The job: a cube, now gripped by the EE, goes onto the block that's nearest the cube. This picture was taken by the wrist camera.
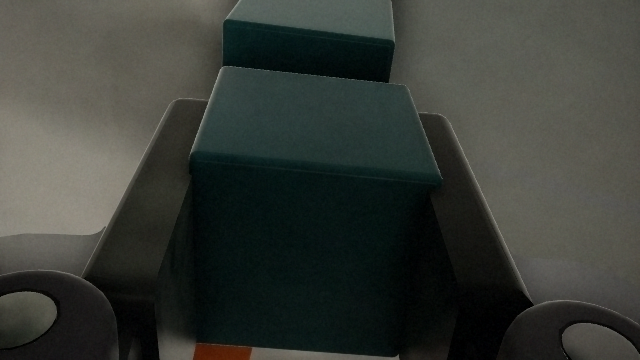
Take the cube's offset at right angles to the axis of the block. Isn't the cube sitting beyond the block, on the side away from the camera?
Yes
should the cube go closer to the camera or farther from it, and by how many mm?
closer to the camera, 2 mm
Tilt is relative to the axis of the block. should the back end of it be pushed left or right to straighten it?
left
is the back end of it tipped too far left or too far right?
right
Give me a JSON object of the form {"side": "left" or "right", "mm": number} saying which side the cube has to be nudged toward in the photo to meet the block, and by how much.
{"side": "left", "mm": 2}
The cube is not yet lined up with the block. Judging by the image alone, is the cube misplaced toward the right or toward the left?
Toward the right
